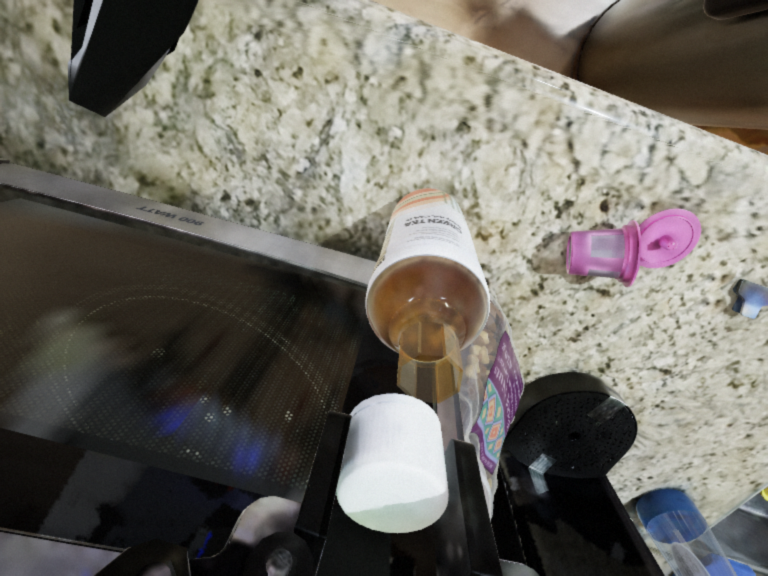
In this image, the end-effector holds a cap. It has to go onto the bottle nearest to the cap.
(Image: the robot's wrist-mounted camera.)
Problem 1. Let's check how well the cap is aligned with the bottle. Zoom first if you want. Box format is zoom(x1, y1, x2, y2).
zoom(290, 296, 570, 576)
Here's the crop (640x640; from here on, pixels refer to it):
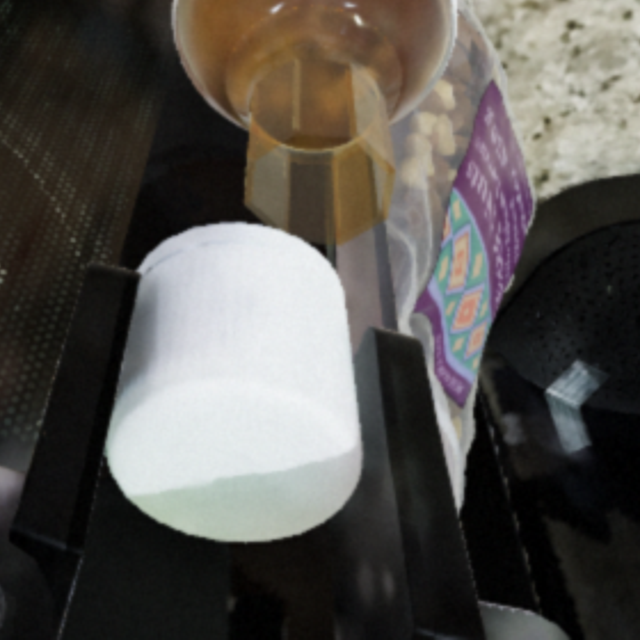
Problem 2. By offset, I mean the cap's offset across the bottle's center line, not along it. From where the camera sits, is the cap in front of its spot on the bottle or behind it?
behind
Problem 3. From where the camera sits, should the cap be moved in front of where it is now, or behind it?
in front
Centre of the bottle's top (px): [318, 188]
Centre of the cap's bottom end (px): [236, 302]
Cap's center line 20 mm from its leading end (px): [225, 435]
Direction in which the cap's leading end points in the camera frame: [0.09, -0.46, 0.89]
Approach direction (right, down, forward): [0.10, -0.44, 0.89]
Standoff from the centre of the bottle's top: 22.6 mm
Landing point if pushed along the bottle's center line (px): [246, 194]
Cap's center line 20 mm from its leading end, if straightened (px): [224, 433]
